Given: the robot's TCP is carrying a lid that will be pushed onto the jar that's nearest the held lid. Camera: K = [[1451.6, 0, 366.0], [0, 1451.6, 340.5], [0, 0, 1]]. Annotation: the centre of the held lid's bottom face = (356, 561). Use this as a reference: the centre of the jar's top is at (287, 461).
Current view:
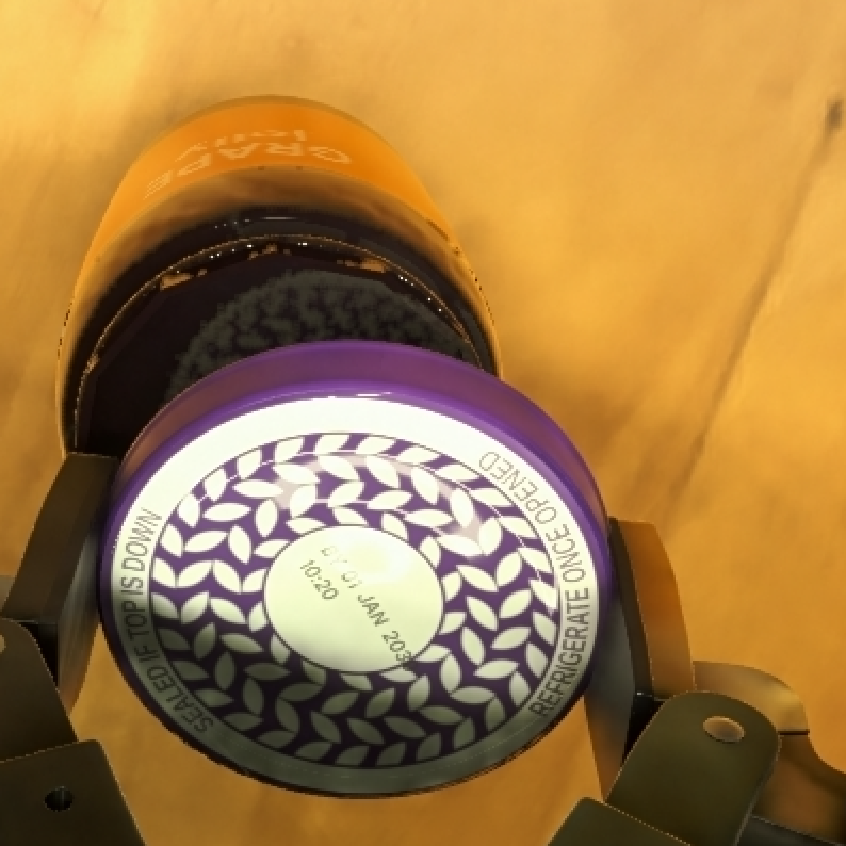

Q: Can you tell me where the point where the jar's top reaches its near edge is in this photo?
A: (257, 254)
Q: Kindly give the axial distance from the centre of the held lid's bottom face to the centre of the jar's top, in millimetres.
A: 15.9 mm
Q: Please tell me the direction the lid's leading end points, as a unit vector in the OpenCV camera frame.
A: [0.04, -0.46, 0.89]
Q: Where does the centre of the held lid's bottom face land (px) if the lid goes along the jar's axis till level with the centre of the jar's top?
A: (347, 513)
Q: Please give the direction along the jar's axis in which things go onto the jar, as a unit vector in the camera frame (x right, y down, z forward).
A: [-0.08, -0.29, 0.95]
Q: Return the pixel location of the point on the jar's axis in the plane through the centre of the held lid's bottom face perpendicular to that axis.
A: (291, 505)
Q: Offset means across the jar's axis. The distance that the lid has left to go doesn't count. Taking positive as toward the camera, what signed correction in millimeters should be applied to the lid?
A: +9.3 mm
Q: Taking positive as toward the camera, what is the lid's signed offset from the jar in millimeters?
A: -9.3 mm
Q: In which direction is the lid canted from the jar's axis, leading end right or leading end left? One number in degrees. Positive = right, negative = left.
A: 8.3
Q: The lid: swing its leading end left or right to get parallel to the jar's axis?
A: Left
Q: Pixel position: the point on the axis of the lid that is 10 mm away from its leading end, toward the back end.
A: (352, 609)
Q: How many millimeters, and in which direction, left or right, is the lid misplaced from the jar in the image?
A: 7.4 mm, right
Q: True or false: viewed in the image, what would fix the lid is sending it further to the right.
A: False
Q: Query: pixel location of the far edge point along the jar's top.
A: (314, 650)
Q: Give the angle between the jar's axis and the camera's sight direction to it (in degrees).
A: 21.4°
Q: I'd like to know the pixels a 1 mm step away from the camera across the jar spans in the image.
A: 6.6
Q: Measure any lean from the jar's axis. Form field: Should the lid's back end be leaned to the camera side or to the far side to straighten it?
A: The back end should be leaned 10.2° to the camera side.
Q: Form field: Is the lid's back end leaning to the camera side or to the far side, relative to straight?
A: The back end leans 10.2° to the far side.
